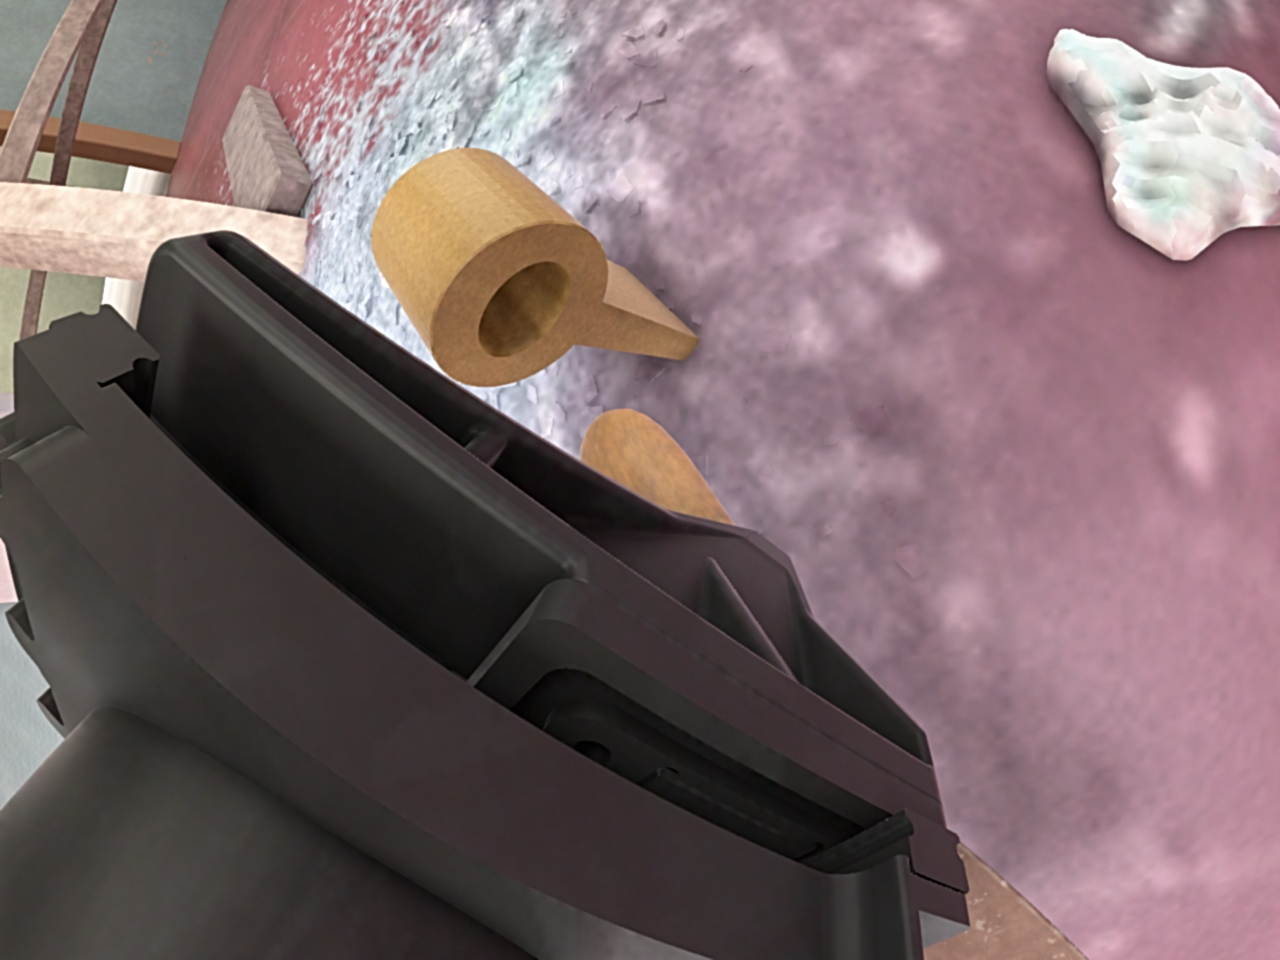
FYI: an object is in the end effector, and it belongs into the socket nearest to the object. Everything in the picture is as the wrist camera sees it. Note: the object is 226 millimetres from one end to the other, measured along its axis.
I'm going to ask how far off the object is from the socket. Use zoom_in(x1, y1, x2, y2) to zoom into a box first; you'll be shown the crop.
zoom_in(410, 150, 810, 550)
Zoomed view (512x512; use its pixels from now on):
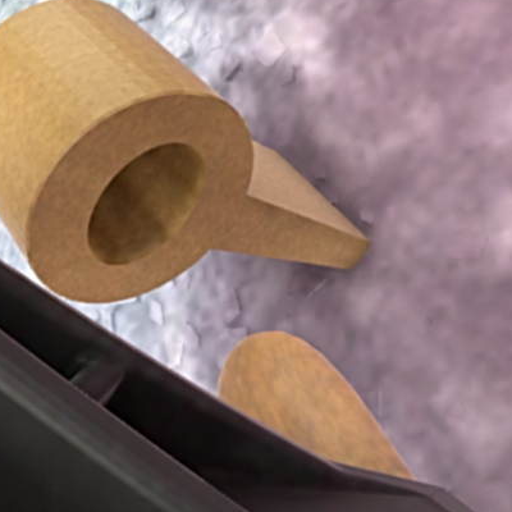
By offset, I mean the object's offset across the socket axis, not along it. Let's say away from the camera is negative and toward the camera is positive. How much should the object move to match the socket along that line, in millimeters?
+23.2 mm
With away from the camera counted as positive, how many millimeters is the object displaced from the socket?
23.2 mm
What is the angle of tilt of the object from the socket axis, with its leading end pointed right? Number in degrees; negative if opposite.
6
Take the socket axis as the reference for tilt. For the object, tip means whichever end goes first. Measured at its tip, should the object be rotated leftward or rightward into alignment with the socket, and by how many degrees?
Leftward, 6°
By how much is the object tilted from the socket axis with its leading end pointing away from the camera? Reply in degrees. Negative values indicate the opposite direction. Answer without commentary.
11
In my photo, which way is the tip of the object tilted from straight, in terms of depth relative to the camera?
Away from the camera
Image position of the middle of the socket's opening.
(147,206)
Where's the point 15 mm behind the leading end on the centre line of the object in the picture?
(275,397)
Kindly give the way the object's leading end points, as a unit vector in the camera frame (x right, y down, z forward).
[-0.44, -0.72, 0.54]
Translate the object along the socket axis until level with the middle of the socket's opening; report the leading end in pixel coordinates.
(178,266)
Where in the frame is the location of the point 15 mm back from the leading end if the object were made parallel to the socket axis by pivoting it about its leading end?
(285,397)
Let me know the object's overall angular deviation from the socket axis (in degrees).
12
